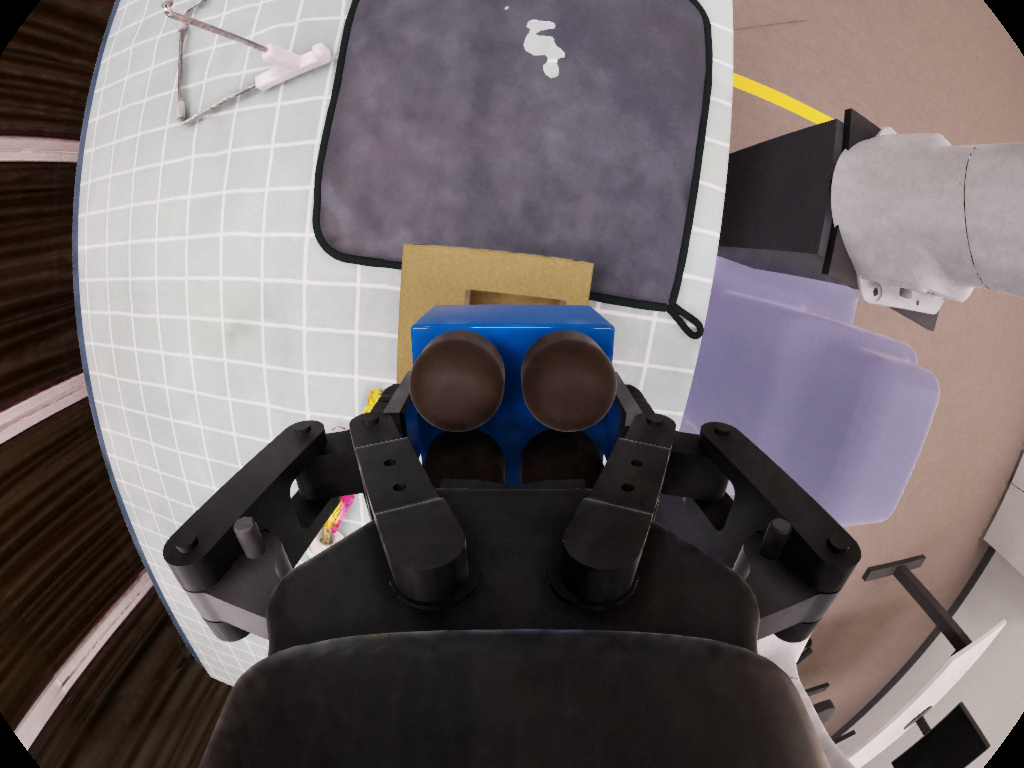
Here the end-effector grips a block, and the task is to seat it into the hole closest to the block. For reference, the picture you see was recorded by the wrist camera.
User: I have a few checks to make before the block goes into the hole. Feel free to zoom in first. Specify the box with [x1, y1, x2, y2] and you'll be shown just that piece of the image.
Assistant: [350, 180, 660, 490]
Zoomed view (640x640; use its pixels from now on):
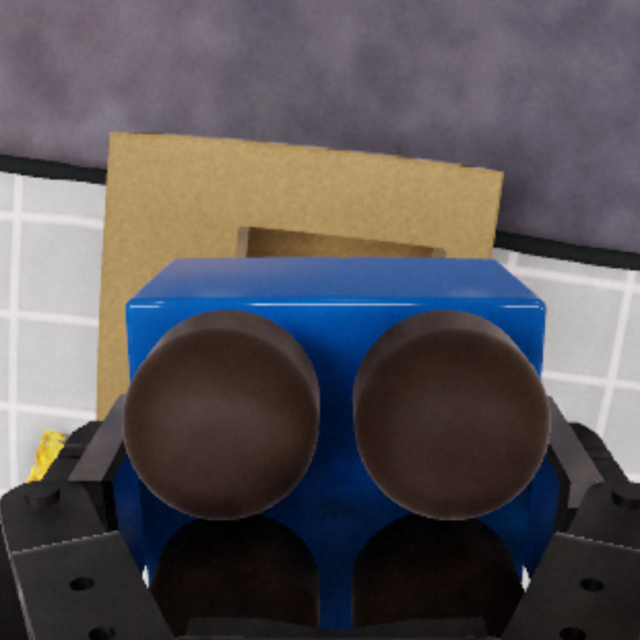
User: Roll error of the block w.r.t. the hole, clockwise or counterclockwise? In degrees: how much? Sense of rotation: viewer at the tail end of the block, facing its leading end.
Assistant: 6° counterclockwise
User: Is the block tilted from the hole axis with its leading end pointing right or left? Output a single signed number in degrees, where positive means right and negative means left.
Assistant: -1
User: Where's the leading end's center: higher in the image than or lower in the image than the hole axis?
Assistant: Higher
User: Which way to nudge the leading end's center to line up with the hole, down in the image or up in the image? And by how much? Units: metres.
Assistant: 0.009 m down
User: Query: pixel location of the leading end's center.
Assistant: [334, 414]
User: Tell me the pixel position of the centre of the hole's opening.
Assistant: [331, 338]
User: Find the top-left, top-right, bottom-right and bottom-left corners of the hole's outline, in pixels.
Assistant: [238, 225], [447, 248], [418, 444], [221, 423]
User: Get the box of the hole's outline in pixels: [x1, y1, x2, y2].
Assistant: [221, 225, 447, 444]
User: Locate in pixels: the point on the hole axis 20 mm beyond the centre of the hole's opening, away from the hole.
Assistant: [330, 354]
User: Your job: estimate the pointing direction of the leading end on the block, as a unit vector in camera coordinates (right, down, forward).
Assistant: [-0.01, -0.34, 0.94]
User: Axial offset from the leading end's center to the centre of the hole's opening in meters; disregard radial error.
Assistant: Hard to tell from nearly end-on: about 0.081 to 0.109 m. A look from the side would settle it.
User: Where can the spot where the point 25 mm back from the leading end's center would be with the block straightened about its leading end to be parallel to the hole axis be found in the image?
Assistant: [333, 461]
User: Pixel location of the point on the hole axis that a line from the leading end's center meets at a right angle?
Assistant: [326, 457]
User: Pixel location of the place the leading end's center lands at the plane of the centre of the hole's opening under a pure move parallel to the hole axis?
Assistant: [336, 309]
